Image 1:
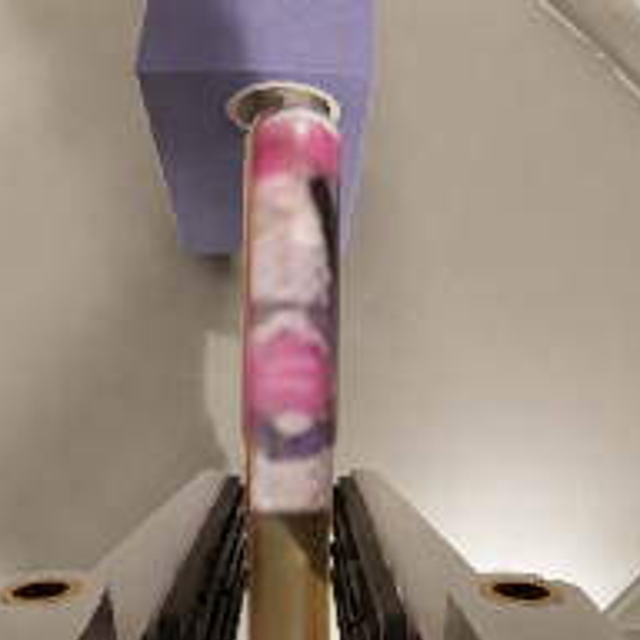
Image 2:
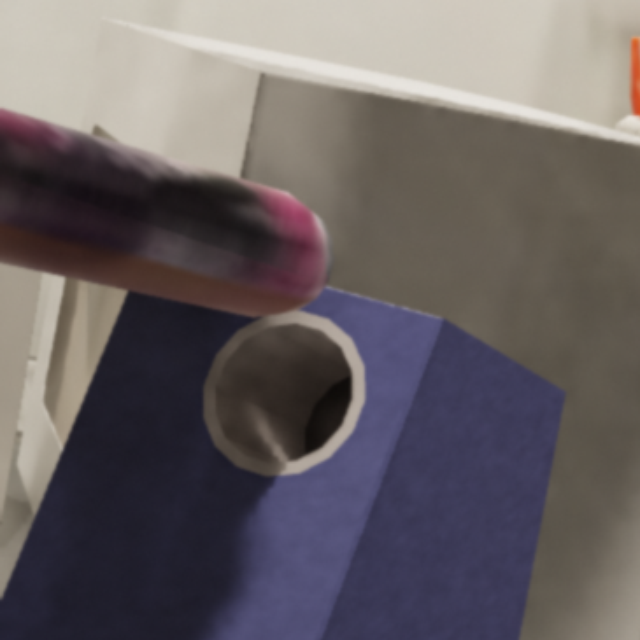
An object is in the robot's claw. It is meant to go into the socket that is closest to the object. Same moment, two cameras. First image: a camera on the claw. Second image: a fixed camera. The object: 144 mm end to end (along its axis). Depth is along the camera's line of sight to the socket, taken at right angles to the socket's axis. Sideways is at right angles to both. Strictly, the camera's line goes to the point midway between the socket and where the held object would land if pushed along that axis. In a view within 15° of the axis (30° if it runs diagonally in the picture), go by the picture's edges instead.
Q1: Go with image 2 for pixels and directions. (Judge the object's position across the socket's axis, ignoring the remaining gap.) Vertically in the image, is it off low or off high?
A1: High
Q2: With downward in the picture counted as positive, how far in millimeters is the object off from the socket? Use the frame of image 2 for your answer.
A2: -13.0 mm
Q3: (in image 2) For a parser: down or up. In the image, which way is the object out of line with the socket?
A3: up
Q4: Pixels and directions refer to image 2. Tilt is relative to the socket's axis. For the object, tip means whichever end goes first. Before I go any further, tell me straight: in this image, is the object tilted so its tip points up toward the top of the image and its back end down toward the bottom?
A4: Yes
